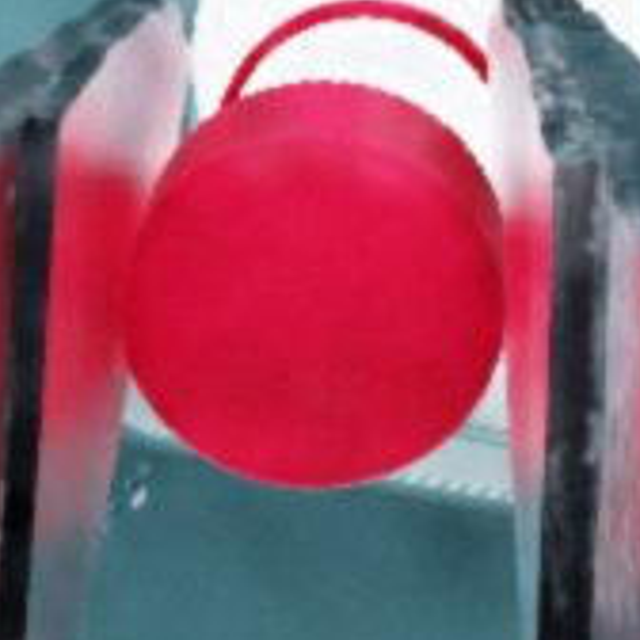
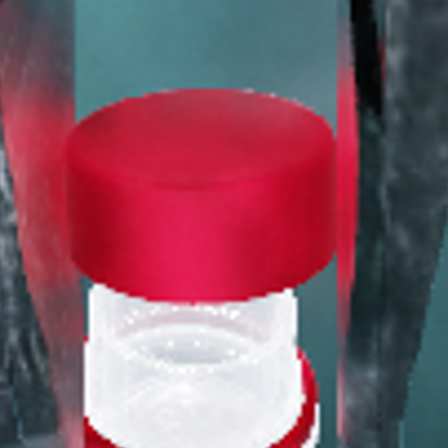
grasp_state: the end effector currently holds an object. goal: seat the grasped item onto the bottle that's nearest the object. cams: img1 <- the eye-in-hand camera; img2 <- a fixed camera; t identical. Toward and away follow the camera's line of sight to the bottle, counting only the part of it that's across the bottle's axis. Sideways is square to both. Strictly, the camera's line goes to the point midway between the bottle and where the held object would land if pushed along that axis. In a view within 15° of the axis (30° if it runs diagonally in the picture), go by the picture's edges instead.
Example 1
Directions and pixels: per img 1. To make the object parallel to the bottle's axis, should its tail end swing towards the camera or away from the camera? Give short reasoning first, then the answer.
If it were straight, the object would be seen about 21° from end-on
It's seen about 28° from end-on
Its tail end leans 28 - 21 = 7° away from the camera, so its leading end points towards the camera
Answer: towards

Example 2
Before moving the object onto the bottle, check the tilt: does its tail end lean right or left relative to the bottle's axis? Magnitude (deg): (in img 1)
right, 7°

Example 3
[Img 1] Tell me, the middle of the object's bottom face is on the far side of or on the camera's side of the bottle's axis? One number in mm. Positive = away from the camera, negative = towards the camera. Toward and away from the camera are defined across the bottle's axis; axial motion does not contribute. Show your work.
Img 1: leading end at (326, 246), bottle at (348, 192)
Img 2: leading end at (201, 236), bottle at (191, 301)
Let g be the gap along the axis, d the offset away from img 1's camera, and s the offset to the right in img 1
s ≈ 0.3 mm
In img 1 it looks 5.0 mm out along the axis: 0.32 g + 0.95 d = 5.0
In img 2 it looks 7.5 mm out along the axis: 0.77 g + 0.57 d + 0.27 s = 7.5
Solving: g = 7.6 mm, d = 2.7 mm
Answer: 2.7
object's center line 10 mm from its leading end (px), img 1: (314, 305)
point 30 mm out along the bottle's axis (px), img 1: (290, 315)
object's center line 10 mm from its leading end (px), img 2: (198, 158)
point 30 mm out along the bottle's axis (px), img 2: (197, 80)
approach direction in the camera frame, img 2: [0.01, 0.86, 0.51]
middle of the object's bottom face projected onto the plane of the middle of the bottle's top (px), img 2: (199, 288)
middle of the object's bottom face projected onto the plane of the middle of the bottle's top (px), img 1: (339, 219)
